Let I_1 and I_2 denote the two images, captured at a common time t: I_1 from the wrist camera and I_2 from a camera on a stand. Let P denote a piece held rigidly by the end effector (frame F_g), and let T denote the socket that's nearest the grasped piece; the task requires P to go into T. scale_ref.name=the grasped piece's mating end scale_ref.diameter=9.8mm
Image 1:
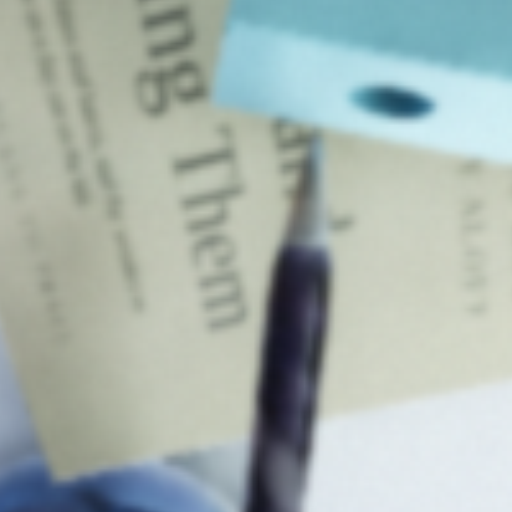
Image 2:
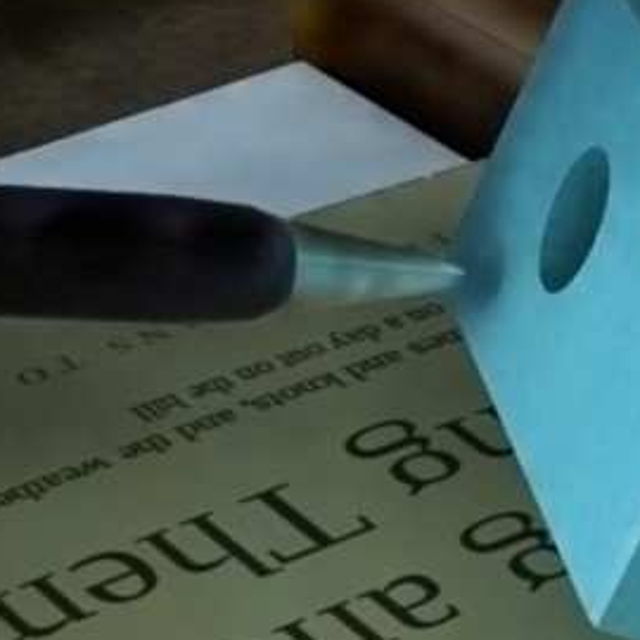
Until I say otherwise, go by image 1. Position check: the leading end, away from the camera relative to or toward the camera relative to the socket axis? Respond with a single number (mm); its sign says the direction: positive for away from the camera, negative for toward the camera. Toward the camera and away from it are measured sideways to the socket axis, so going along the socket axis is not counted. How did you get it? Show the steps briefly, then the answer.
Image 1: leading end at (316, 134), socket at (390, 102)
Image 2: leading end at (467, 275), socket at (574, 219)
Let g be the gap along the axis, d the offset away from image 1's camera, and s the offset to the right in image 1
s ≈ -9.0 mm
In image 1 it looks 5.3 mm out along the axis: 0.95 g + 0.31 d + 0.01 s = 5.3
In image 2 it looks 6.7 mm across the axis (down is positive): 0.98 d + 0.17 s = 6.7
Solving: g = 2.9 mm, d = 8.4 mm
Final answer: +8.4
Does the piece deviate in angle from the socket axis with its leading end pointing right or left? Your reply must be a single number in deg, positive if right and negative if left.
-5
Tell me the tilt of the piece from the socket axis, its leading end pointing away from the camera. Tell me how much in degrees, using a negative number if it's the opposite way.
-14
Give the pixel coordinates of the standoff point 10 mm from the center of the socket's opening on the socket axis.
(374, 180)
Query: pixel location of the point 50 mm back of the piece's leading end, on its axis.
(280, 471)
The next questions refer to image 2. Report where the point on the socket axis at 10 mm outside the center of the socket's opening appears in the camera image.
(453, 178)
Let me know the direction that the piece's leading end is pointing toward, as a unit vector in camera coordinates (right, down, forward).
[0.93, 0.04, 0.35]
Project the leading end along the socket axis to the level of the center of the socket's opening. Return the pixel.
(502, 287)
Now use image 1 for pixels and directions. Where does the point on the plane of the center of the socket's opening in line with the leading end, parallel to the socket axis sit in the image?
(321, 113)
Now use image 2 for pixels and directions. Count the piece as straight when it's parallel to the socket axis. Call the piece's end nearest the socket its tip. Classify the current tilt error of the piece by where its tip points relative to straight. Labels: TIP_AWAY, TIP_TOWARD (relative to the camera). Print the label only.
TIP_AWAY
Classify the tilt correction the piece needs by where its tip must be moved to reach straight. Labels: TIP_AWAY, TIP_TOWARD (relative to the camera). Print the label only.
TIP_TOWARD
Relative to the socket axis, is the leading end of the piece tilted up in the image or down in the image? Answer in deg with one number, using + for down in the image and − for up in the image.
-15
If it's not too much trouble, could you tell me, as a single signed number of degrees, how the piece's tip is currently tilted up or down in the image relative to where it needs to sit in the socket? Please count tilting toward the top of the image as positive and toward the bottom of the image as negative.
+15°
